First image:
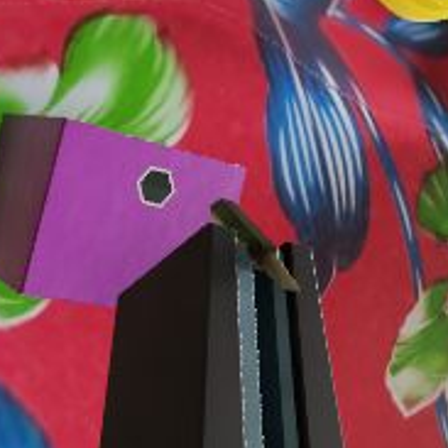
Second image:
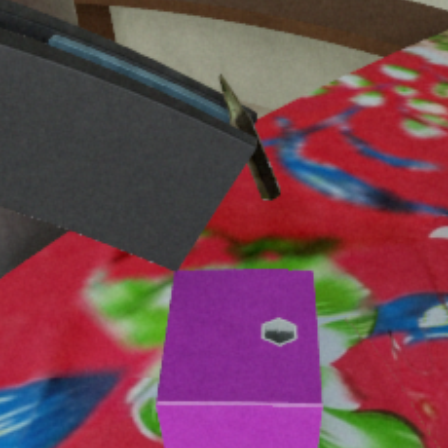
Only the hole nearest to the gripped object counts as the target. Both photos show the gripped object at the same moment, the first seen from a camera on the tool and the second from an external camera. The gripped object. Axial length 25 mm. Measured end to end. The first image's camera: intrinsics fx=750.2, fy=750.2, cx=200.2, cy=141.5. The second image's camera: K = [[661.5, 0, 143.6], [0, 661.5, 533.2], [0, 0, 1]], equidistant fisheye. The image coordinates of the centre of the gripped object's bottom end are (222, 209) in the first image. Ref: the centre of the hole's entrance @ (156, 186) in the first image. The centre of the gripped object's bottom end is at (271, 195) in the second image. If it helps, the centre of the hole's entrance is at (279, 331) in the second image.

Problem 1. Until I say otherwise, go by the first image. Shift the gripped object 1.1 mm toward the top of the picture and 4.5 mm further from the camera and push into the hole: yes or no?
No. Tilt the gripped object's rear end 17.9° toward the top of the picture and 5.9° further from the camera, pivoting on its leading end. Then make that move, and slide it straight in.
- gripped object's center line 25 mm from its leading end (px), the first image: (292, 288)
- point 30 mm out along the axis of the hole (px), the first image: (241, 206)
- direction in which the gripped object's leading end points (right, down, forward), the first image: [-0.33, -0.32, 0.89]
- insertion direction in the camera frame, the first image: [-0.51, -0.05, 0.86]
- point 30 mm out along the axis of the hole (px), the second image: (279, 215)
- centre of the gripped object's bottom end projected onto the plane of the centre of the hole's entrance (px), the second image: (273, 317)
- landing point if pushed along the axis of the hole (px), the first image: (134, 187)
